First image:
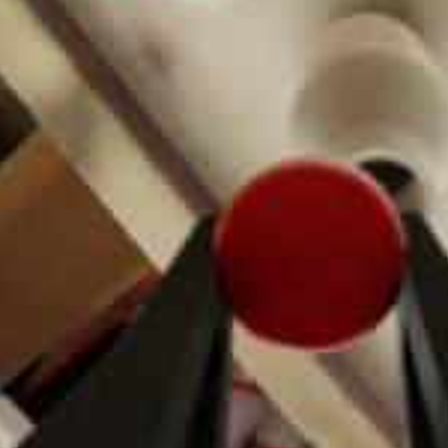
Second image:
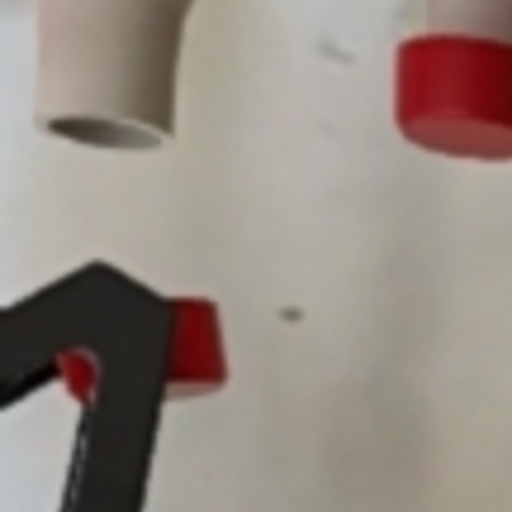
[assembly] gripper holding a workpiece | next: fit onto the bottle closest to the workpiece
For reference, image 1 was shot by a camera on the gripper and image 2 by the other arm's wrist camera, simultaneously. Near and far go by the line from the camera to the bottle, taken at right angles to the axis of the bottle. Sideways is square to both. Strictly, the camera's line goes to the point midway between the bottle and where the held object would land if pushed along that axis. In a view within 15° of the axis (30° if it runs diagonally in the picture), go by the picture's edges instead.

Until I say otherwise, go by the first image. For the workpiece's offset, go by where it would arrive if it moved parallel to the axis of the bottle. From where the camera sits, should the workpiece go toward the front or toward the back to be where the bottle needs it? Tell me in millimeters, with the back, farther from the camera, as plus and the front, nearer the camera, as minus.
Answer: +4.9 mm
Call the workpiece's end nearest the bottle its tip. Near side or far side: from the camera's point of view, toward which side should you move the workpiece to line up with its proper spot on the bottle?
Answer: Far side
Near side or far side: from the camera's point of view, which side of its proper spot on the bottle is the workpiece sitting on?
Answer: Near side
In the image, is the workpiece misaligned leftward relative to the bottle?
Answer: Yes
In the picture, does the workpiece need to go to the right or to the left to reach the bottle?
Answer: It needs to go to the right.
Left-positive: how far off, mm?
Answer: 10.3 mm
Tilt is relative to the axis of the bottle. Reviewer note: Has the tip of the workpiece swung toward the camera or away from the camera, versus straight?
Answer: The tip has swung 13° away from the camera.
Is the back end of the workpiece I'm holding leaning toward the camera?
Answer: Yes.
